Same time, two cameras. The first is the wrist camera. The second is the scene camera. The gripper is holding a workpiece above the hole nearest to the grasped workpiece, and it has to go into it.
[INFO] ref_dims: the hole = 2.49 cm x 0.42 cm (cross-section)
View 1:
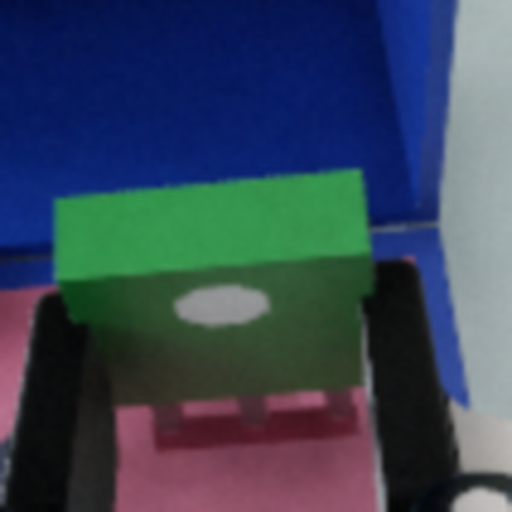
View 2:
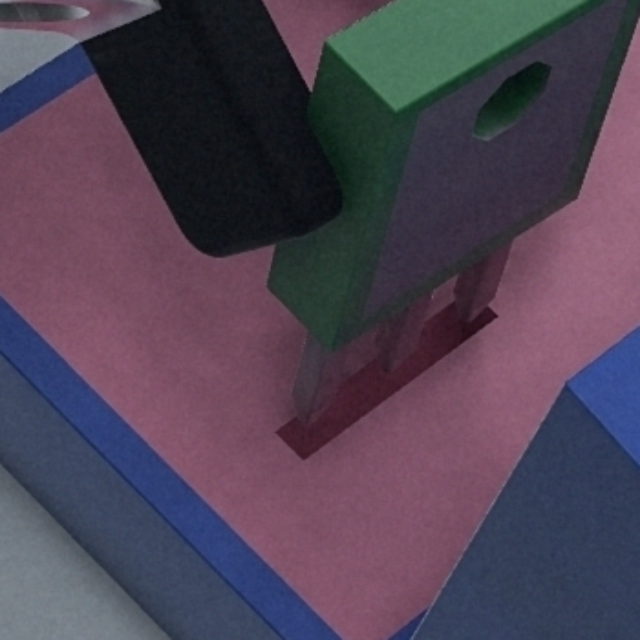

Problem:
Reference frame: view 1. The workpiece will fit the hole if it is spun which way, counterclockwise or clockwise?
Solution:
counterclockwise
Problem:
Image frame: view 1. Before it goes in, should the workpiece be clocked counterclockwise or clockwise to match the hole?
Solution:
counterclockwise
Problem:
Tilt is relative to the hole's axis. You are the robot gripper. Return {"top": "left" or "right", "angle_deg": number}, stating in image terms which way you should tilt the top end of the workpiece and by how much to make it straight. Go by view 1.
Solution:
{"top": "right", "angle_deg": 5}
